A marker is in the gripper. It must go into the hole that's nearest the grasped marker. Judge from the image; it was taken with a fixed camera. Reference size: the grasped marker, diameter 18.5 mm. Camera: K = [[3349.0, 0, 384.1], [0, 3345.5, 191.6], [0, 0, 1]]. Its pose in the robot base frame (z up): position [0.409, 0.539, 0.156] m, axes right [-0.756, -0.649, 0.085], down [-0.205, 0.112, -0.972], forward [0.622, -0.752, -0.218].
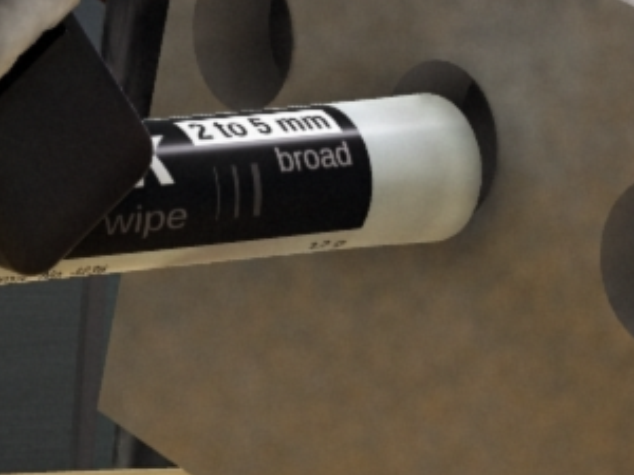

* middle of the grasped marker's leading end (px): (432, 167)
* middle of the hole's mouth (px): (439, 142)
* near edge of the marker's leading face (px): (483, 162)
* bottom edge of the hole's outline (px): (448, 225)
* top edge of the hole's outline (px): (430, 60)
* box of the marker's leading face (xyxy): [384, 93, 483, 240]
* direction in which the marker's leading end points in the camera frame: [0.75, -0.07, 0.66]
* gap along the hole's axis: 1 mm
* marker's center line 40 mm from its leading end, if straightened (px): (181, 194)
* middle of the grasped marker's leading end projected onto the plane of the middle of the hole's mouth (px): (438, 166)
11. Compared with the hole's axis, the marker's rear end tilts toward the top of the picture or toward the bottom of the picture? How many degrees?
up, 1°
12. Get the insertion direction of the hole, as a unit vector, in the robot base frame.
[-0.13, -0.99, 0.00]
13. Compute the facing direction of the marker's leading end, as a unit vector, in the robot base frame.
[-0.14, -0.99, -0.01]
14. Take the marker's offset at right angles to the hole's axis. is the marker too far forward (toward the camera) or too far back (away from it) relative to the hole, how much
too far back, 1 mm
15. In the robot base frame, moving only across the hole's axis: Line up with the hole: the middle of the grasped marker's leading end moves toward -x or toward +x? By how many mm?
0 mm
